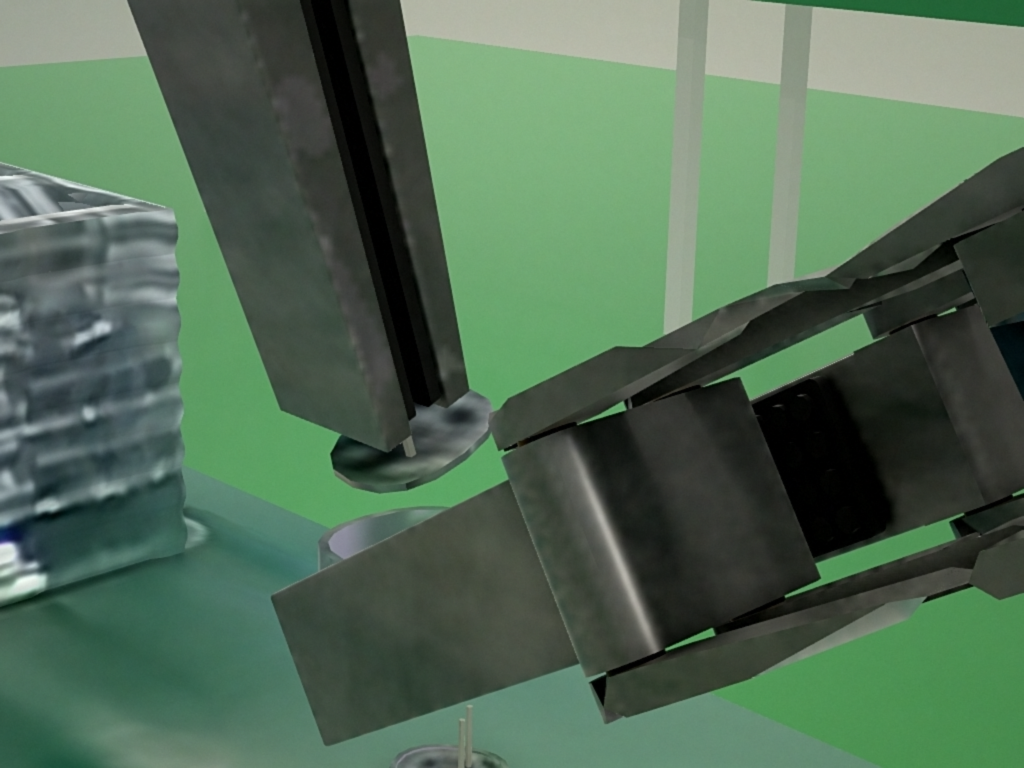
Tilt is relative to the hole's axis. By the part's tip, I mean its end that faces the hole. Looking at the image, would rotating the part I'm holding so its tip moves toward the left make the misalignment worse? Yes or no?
No
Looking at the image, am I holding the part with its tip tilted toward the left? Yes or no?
No
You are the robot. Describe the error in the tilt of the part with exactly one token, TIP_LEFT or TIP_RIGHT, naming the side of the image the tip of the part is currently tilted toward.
TIP_RIGHT
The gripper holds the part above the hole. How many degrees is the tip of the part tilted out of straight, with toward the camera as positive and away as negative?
-15.3°
